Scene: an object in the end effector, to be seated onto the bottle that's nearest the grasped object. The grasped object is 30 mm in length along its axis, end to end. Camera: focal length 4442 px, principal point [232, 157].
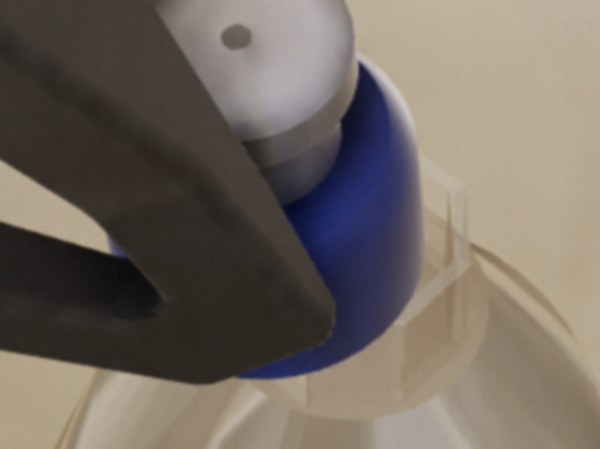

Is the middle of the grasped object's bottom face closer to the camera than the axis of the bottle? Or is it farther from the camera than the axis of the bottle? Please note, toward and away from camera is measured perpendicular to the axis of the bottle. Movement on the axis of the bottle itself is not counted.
closer
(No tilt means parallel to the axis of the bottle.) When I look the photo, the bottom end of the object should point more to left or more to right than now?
left
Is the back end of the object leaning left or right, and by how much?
Left, 5°
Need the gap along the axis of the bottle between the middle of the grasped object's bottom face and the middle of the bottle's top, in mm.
3 mm
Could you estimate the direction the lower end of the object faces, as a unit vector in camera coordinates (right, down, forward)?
[0.09, 0.56, 0.83]
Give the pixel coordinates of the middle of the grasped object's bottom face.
[269, 244]
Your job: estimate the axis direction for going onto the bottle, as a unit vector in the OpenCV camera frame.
[0.00, 0.58, 0.82]
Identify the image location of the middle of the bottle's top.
[352, 228]
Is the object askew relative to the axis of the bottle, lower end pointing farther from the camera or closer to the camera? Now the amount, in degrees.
farther, 1°
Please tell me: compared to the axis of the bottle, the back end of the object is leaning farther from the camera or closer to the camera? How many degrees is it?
closer, 1°
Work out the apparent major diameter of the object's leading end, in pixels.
315 px
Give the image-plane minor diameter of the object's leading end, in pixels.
262 px
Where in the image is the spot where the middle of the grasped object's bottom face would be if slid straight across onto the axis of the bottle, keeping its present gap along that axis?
[352, 206]
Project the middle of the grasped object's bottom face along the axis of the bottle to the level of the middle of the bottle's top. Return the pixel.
[269, 266]
